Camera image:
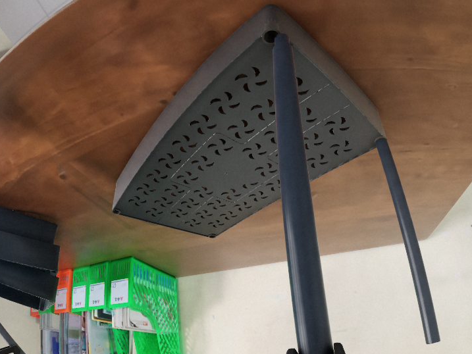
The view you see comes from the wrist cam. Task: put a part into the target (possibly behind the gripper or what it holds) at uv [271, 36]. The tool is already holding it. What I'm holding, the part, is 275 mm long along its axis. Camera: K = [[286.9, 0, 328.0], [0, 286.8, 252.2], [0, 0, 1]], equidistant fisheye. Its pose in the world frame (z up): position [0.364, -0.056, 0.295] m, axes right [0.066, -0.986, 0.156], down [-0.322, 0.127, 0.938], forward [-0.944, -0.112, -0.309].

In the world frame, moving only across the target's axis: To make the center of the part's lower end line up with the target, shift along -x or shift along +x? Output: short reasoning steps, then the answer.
Move right ≈ -8.5 mm, along [0.01, -1.00, 0.00]
Move farther from the camera ≈ -3.4 mm, along [-1.00, -0.01, 0.00]
x: -8.5 × 0.01 + -3.4 × -1.0 = 3.3 mm
Answer: +x
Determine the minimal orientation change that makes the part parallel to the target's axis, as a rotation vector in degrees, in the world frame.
[1, 1, 0]
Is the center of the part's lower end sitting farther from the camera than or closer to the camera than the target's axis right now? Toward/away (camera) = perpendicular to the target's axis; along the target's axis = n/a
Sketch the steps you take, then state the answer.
Leading end at (281, 39), target at (271, 36)
Gap along the axis ≈ 1.0 mm
Pushed straight in, it lands at (281, 38)
Its miss has a component of 3.2 px farther from the camera
Scale that way ≈ 0.95 px/mm
Offset = 3.2 / 0.95 = 3.4 mm
Answer: farther
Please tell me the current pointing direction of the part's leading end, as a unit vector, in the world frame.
[0.02, -0.01, -1.00]
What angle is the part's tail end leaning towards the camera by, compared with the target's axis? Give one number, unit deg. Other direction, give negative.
-1
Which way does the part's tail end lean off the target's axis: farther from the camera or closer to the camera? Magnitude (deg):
farther, 1°
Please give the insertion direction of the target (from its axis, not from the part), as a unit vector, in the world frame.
[0.00, 0.00, -1.00]
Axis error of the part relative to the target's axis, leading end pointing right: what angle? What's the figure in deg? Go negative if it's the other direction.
1
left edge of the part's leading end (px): (274, 40)
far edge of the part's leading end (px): (282, 45)
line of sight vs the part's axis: 30°
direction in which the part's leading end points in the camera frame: [-0.14, -0.95, 0.29]
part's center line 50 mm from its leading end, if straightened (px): (285, 69)
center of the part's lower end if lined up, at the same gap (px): (271, 37)
